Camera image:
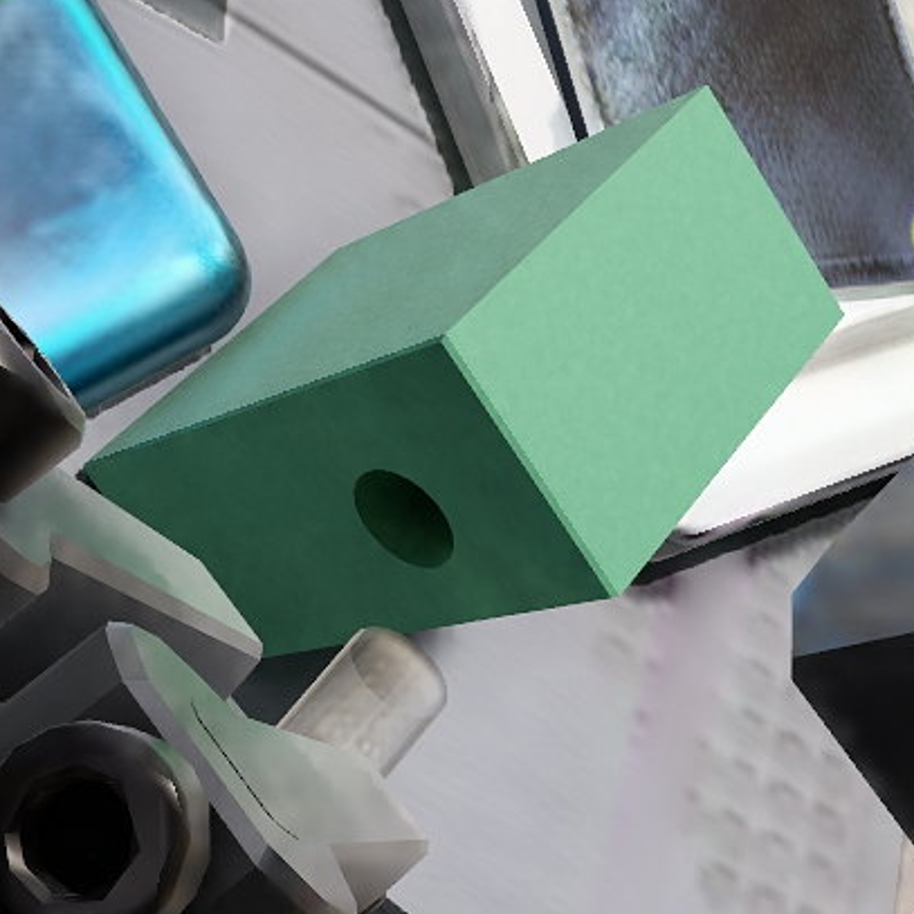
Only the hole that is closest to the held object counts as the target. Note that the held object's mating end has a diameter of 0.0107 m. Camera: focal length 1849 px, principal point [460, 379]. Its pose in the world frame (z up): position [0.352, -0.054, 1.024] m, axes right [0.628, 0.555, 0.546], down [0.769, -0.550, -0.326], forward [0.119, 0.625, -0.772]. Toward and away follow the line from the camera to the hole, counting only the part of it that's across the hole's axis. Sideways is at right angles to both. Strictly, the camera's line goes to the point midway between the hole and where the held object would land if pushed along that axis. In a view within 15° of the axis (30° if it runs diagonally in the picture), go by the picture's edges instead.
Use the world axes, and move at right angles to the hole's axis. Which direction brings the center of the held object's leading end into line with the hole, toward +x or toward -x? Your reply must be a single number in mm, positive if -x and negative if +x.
9.2

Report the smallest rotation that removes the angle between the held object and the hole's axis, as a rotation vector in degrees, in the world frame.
[4, 0, 0]

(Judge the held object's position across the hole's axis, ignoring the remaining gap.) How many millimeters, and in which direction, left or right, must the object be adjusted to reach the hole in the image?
9.6 mm, left

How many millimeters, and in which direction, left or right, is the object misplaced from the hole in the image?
9.6 mm, right

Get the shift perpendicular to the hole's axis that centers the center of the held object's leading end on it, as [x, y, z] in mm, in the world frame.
[-9.2, 0.0, -2.7]

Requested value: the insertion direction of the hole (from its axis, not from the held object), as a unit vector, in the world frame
[0.00, 1.00, 0.00]

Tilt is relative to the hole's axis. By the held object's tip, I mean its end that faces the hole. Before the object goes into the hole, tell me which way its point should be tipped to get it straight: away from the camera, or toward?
Toward

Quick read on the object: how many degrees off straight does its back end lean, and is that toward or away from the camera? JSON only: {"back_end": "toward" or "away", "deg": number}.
{"back_end": "toward", "deg": 4}
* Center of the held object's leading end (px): [398, 672]
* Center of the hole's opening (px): [403, 519]
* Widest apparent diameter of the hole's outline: 122 px
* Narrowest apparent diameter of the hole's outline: 69 px
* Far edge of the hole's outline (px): [381, 545]
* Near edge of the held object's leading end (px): [422, 648]
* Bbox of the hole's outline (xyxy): [354, 469, 453, 568]
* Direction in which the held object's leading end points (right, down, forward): [0.51, -0.53, 0.67]
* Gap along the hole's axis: 13.4 mm
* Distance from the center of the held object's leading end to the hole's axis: 9.6 mm
